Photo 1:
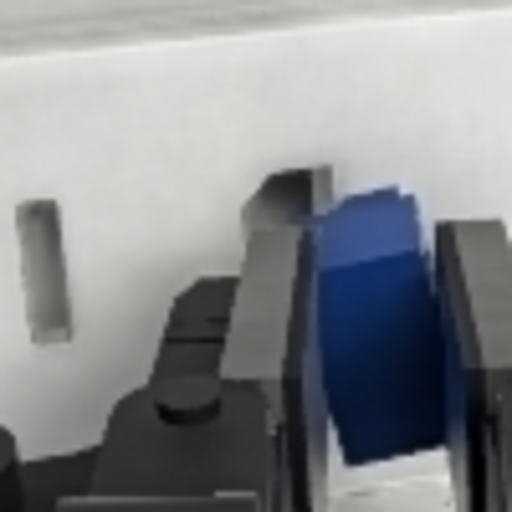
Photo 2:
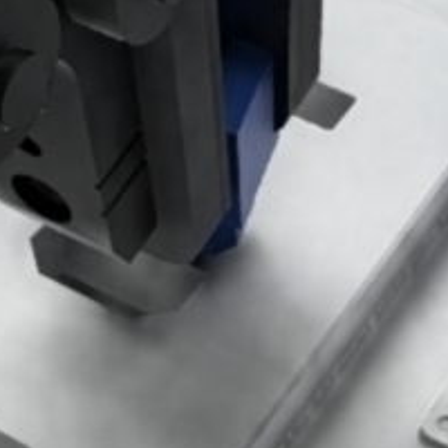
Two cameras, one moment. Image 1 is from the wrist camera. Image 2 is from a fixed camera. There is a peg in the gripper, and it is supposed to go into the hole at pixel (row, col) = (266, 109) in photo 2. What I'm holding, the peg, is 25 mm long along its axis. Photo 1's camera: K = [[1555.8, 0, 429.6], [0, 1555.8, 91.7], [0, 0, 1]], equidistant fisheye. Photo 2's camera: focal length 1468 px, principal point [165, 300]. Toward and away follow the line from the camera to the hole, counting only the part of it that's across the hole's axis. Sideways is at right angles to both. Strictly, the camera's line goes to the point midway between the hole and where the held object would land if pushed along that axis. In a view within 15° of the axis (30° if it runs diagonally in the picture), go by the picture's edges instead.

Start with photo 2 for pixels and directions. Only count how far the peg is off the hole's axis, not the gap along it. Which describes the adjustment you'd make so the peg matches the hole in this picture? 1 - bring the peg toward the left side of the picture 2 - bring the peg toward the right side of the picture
1
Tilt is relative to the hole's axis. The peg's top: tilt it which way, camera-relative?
Away from the camera.
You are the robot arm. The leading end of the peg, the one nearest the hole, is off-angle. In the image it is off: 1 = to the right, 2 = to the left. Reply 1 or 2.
1
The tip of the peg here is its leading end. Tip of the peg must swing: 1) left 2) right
1
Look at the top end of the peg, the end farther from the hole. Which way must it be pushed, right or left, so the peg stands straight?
Right
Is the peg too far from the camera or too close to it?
Too far from the camera, by 7 mm.
